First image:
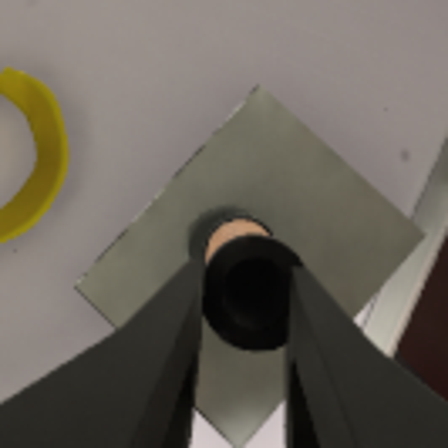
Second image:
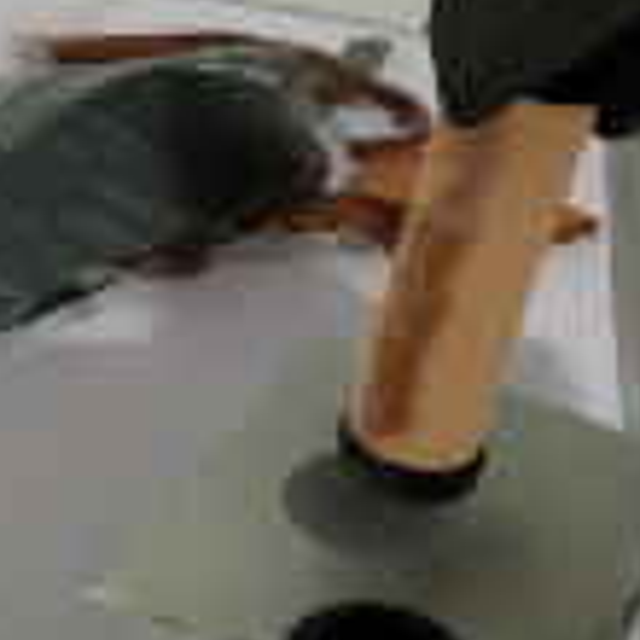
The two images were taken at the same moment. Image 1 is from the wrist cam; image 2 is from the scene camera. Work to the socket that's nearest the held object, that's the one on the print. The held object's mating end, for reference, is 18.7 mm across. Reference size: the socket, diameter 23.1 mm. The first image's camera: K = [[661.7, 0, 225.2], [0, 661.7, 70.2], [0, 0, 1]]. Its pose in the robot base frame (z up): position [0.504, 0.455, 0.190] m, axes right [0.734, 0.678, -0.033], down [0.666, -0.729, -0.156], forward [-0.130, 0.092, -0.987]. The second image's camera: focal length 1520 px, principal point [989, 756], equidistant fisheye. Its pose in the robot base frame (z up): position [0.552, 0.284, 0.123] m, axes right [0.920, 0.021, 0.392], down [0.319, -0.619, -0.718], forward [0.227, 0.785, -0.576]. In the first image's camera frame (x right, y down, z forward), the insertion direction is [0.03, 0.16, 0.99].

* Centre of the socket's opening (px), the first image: [226, 252]
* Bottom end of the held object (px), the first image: [240, 253]
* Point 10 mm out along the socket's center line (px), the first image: [224, 257]
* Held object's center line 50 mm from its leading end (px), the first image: [245, 280]
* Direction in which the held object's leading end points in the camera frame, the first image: [0.00, 0.18, 0.98]
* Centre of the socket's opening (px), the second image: [374, 503]
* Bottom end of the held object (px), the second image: [405, 466]
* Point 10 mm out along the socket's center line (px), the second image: [388, 434]
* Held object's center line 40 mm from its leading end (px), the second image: [487, 162]
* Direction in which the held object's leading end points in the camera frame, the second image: [-0.40, 0.74, 0.54]
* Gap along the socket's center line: 4.7 mm
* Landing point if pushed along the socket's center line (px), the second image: [399, 498]
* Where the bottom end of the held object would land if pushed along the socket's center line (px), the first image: [240, 250]
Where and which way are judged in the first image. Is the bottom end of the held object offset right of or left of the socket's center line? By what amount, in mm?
Right, 3.6 mm
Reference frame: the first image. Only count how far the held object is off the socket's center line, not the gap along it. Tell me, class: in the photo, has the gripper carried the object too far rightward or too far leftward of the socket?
It has carried it too far rightward.
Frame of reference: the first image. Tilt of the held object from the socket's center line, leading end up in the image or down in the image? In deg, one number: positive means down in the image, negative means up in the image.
1
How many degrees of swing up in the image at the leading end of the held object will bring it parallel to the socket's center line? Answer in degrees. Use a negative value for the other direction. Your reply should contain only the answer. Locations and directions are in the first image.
1
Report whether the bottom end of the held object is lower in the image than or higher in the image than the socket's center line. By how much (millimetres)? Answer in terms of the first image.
Higher, 0.4 mm
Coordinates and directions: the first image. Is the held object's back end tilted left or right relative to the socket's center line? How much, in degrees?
Right, 2°
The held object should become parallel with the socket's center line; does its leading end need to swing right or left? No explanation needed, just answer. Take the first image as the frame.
Right
